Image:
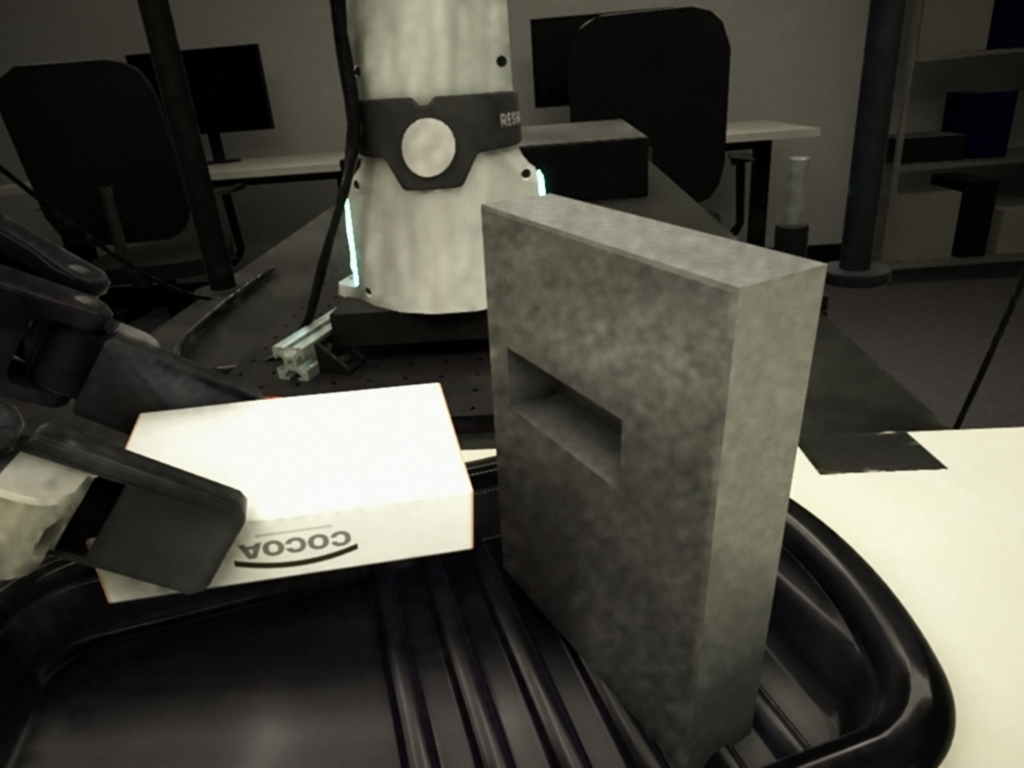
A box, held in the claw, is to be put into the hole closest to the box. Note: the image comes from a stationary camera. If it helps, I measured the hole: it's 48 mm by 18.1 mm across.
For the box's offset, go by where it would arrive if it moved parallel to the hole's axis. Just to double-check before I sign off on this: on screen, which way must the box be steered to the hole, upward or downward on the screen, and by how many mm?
Upward, 2.5 mm

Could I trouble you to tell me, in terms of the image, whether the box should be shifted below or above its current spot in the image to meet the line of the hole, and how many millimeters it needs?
Above, 2.5 mm

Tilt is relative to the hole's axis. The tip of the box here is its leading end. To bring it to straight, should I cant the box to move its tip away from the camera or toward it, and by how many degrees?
Tip away from the camera, 12°

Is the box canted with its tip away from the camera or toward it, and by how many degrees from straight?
Tip toward the camera, 12°

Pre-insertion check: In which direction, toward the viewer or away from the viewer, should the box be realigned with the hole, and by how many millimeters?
Toward the viewer, 11.2 mm

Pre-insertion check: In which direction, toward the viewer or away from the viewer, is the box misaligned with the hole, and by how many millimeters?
Away from the viewer, 11.2 mm

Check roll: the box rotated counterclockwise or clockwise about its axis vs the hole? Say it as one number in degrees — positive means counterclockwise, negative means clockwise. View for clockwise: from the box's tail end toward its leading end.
-5

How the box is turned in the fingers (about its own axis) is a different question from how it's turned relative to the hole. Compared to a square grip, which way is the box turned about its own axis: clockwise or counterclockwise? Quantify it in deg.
6 deg clockwise

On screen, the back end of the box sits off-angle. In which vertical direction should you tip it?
Down

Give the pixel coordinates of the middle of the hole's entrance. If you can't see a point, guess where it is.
[558, 412]

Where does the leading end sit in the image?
[455, 458]

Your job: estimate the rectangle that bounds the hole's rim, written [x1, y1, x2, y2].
[507, 347, 621, 491]

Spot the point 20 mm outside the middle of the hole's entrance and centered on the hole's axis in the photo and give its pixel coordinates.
[486, 436]

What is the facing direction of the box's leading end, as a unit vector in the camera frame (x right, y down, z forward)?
[0.97, -0.10, 0.22]

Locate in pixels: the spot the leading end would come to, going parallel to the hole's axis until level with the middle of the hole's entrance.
[541, 428]

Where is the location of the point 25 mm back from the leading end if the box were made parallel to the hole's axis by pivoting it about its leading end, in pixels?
[355, 491]

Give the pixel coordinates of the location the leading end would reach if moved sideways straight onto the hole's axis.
[467, 442]
